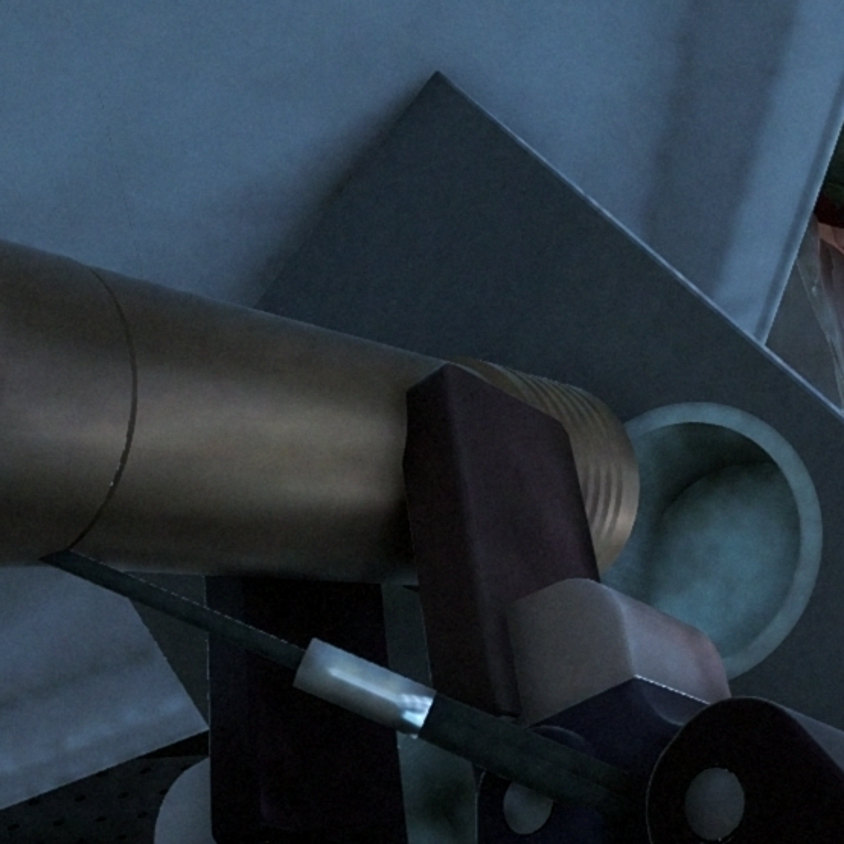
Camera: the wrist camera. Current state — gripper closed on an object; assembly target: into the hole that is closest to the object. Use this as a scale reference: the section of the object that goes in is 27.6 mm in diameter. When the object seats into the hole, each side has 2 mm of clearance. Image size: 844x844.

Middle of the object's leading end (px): (545, 491)
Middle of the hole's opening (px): (679, 543)
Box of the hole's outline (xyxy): [569, 422, 800, 669]
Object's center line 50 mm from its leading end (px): (271, 448)
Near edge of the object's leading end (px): (634, 530)
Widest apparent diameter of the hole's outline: 251 px
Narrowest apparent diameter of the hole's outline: 226 px
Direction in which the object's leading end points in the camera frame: [0.58, 0.09, 0.81]
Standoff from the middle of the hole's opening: 9 mm
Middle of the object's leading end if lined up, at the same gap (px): (648, 529)
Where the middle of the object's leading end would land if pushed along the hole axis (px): (579, 505)
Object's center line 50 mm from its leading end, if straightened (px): (291, 382)
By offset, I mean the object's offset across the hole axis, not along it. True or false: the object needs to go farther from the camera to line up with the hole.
False
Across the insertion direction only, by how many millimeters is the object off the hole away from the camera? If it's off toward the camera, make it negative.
+16 mm
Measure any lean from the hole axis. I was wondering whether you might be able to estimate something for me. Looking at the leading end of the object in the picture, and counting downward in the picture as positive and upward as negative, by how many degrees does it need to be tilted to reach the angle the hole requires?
+8°
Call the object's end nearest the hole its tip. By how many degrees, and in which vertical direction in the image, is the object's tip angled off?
8° up
